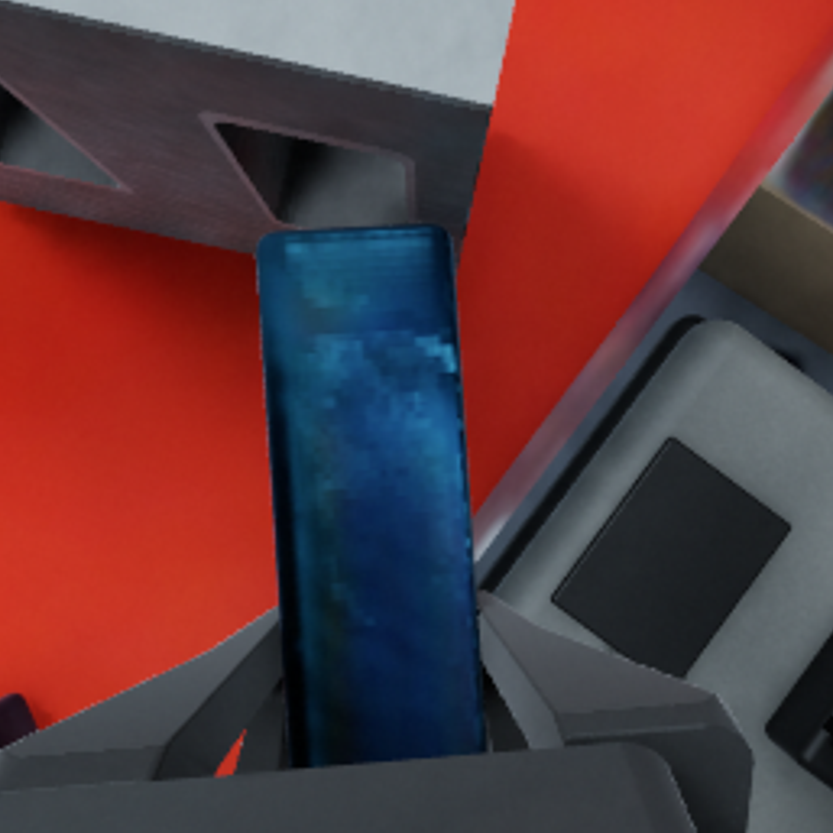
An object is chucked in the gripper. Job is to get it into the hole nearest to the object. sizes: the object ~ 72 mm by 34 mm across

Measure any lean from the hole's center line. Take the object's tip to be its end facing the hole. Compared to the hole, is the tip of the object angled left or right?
Left.

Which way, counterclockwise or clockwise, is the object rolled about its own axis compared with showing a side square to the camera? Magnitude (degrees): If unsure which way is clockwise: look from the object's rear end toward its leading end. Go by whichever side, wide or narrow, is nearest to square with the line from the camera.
2 degrees counterclockwise
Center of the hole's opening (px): (328,196)
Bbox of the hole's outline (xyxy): [209, 118, 409, 249]
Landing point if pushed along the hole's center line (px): (376,195)
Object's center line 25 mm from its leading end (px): (370,381)
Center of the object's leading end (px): (362,262)

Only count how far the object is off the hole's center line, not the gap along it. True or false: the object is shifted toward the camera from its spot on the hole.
True

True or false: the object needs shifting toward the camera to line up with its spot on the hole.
False
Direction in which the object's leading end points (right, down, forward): [-0.07, -1.00, 0.00]

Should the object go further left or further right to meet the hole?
left
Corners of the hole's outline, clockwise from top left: (209,118), (404,160), (409,249), (277,221)
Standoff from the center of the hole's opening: 14.2 mm
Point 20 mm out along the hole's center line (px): (310,285)
